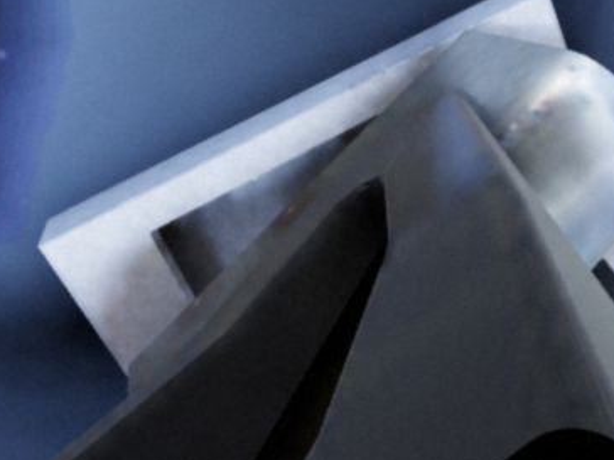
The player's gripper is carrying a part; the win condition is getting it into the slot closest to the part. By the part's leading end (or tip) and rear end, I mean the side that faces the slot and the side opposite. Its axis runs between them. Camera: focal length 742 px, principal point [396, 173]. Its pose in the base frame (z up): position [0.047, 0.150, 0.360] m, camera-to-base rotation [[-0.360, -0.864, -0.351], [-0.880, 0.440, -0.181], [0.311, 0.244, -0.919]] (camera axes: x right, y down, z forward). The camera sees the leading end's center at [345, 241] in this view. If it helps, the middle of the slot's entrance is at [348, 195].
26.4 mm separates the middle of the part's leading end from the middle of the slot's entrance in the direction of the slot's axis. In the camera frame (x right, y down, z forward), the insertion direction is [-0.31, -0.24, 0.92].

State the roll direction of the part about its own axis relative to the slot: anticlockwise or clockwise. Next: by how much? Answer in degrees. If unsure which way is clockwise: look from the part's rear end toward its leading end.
18.5° anticlockwise
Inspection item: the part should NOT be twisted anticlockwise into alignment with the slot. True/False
True
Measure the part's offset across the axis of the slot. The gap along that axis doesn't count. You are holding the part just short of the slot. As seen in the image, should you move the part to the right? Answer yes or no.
Yes
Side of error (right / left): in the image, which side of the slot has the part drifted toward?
Left
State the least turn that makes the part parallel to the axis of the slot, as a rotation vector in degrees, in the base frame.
[1, 1, 0]
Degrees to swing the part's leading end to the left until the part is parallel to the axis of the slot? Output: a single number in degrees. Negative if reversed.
0.3
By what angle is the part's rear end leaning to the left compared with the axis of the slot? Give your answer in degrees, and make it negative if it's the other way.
0.3
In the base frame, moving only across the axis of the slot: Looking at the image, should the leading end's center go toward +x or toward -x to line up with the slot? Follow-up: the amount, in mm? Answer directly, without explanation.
4.0 mm -x
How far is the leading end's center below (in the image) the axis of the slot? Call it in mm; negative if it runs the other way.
-1.4
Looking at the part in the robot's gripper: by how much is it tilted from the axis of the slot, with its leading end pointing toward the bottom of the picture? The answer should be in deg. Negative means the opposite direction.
-0.9
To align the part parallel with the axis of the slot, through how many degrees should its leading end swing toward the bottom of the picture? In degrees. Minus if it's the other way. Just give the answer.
0.9
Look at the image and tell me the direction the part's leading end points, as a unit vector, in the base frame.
[0.01, -0.01, -1.00]
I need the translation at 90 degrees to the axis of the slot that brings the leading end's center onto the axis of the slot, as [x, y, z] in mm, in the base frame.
[-4.0, -6.1, 0.0]
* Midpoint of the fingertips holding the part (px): [471, 187]
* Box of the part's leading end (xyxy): [124, 28, 545, 443]
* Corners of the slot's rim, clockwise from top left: [144, 234], [485, 58], [524, 160], [207, 335]
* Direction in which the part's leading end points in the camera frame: [-0.31, -0.26, 0.92]
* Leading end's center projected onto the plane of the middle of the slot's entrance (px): [307, 191]
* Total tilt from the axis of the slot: 0.9°
